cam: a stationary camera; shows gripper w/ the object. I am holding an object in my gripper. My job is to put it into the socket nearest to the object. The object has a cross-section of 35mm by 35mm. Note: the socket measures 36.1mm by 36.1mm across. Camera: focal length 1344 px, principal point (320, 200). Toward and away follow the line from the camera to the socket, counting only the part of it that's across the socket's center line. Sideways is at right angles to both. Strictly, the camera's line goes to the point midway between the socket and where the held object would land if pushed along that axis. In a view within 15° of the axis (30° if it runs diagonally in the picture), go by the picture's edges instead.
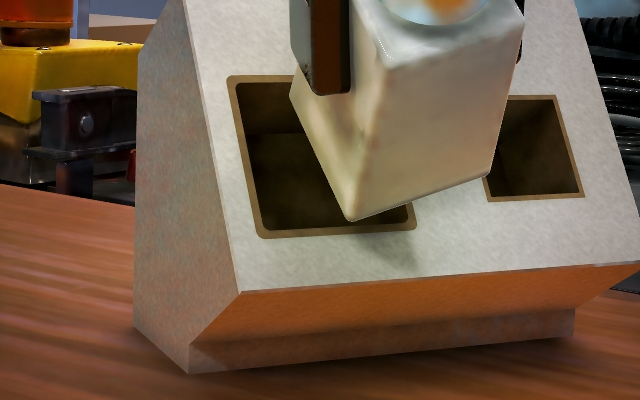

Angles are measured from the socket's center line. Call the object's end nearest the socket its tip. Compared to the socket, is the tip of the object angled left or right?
Right.
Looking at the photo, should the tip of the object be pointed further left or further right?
It should be pointed further left.
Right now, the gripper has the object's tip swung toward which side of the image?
Right
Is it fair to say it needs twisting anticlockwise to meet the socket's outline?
No
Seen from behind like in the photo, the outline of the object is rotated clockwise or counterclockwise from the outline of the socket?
counterclockwise
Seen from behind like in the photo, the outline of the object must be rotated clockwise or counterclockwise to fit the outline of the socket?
clockwise
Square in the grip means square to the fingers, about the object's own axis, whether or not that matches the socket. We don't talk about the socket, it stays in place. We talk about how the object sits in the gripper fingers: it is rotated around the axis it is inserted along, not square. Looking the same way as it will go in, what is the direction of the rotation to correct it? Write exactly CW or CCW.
CW
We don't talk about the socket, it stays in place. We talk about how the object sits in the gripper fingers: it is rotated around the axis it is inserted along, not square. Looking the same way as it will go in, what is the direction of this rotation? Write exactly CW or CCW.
CCW
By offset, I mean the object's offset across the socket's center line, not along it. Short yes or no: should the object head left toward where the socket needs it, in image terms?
Yes
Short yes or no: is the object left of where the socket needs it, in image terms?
No
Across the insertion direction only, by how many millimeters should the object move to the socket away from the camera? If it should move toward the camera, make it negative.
-9 mm
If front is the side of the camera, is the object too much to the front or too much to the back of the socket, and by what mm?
Too much to the back, 9 mm.
